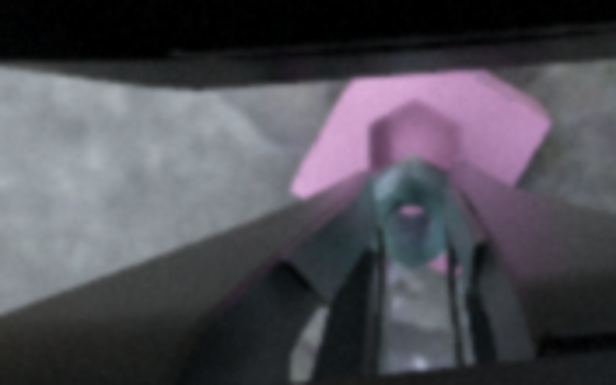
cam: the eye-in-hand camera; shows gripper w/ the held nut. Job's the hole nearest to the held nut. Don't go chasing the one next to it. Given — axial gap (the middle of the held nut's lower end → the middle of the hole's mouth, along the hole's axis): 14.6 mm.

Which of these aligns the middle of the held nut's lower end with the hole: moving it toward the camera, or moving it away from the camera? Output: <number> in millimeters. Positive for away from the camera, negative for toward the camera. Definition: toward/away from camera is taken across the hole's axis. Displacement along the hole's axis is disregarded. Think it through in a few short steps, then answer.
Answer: Leading end at [412, 195], hole at [413, 150]
Gap along the axis ≈ 14.6 mm
Pushed straight in, it lands at [412, 164]
Its miss has a component of 14.1 px away from the camera
Scale that way ≈ 4.39 px/mm
Offset = 14.1 / 4.39 = 3.2 mm
=> -3.2
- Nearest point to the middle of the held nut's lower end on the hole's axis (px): [413, 179]
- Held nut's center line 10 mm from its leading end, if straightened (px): [411, 221]
